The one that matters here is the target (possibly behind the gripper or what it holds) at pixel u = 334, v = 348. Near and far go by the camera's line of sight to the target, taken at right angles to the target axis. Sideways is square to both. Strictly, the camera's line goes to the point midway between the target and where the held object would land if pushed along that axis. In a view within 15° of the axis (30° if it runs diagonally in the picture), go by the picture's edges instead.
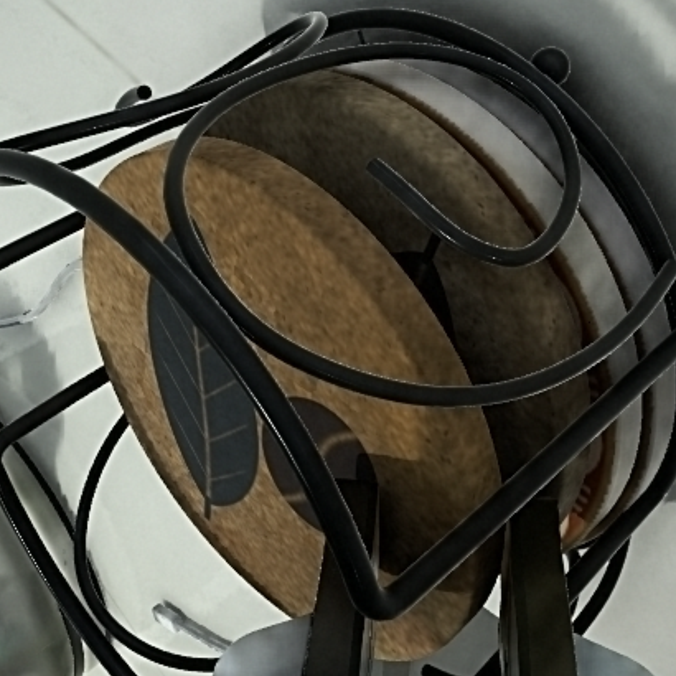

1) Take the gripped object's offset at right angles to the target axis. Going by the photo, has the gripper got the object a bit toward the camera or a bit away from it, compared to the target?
A bit away from the camera, 6 mm.

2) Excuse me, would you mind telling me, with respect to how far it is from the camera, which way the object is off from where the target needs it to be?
Too far from the camera

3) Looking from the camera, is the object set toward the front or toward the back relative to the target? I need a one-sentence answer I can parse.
It is set toward the back.

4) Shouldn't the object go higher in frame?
Yes

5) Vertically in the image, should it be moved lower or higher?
Higher

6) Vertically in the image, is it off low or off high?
Low
